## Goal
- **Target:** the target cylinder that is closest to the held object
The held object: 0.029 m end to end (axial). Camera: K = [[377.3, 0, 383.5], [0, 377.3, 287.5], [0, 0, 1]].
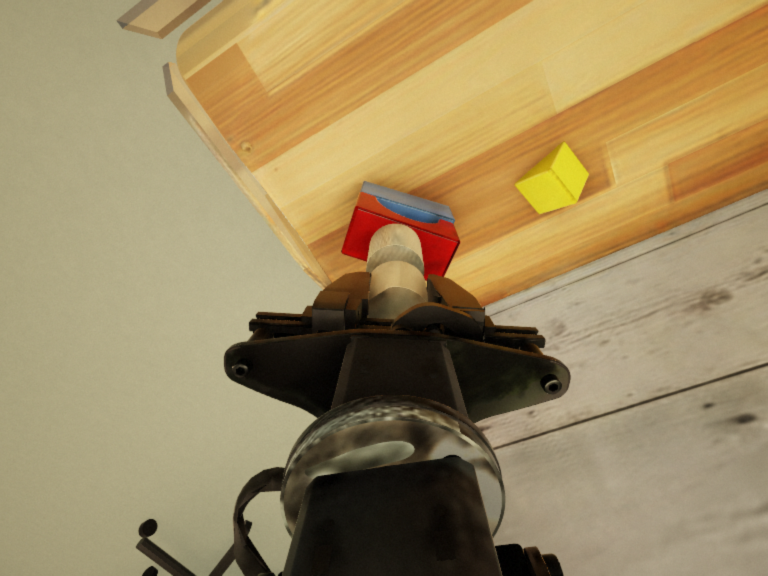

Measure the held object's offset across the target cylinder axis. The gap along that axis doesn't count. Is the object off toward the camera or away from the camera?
away from the camera
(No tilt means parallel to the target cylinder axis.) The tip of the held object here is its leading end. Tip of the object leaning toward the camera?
No
